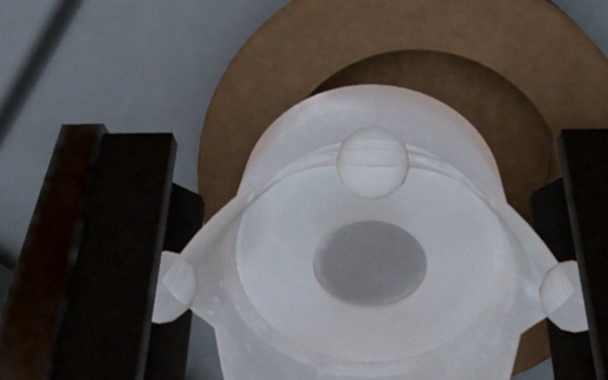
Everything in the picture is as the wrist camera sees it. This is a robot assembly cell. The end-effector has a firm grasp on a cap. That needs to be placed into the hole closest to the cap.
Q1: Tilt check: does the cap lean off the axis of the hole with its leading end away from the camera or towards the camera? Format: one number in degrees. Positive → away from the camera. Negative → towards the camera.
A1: -11

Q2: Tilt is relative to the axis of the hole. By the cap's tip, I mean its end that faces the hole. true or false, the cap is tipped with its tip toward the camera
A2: true

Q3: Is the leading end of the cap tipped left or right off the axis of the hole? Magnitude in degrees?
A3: Left, 7°

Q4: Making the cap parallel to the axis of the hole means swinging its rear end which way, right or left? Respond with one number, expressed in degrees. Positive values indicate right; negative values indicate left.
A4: -7

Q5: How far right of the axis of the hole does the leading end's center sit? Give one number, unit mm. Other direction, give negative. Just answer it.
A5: -6.4

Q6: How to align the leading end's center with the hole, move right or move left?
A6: Right
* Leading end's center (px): (372, 200)
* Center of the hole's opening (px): (417, 192)
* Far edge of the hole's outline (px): (388, 320)
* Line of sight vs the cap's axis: 34°
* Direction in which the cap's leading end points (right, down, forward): [-0.01, -0.40, 0.92]
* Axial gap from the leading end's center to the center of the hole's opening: 5.0 mm
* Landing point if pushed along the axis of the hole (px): (375, 188)
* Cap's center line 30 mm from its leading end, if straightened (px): (341, 305)
